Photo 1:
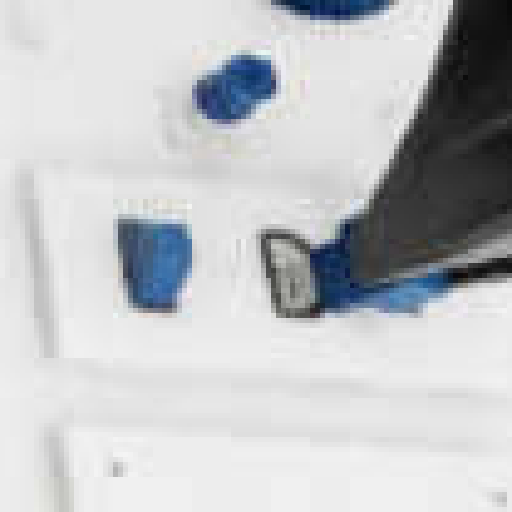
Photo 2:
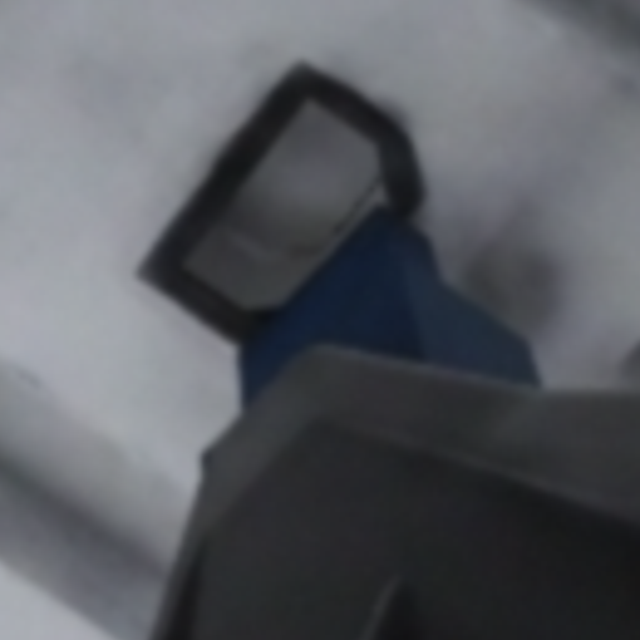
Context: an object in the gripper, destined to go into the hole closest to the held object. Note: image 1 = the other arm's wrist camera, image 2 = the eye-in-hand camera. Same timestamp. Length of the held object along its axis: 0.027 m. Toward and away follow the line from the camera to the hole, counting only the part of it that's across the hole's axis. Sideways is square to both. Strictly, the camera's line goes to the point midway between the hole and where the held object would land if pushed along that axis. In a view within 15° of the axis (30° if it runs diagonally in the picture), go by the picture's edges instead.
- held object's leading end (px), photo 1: (328, 284)
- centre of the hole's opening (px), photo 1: (294, 274)
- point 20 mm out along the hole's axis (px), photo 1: (343, 249)
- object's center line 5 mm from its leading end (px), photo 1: (344, 277)
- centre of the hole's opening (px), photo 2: (293, 221)
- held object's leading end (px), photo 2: (346, 306)
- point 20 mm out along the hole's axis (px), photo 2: (247, 361)
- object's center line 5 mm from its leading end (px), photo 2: (353, 345)
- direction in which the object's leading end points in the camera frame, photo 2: [-0.07, -0.36, 0.93]
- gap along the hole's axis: 1.6 mm
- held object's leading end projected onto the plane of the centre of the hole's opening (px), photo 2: (348, 295)
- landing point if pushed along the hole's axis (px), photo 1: (324, 286)
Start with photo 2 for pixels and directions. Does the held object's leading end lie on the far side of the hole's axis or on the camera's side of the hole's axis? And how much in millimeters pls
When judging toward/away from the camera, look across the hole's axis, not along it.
4.7 mm to the far side
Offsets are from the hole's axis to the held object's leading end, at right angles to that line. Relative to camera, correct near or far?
Near
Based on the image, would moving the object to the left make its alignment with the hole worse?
No
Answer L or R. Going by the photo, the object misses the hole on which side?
R
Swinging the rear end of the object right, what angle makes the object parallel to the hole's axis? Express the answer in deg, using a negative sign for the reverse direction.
-13.3
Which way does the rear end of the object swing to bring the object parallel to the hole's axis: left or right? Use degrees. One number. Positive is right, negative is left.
-13.3
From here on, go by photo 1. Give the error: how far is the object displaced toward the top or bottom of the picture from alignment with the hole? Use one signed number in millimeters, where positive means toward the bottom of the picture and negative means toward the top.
+5.5 mm
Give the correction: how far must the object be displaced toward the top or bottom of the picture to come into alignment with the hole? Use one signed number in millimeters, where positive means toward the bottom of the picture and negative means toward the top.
-5.5 mm
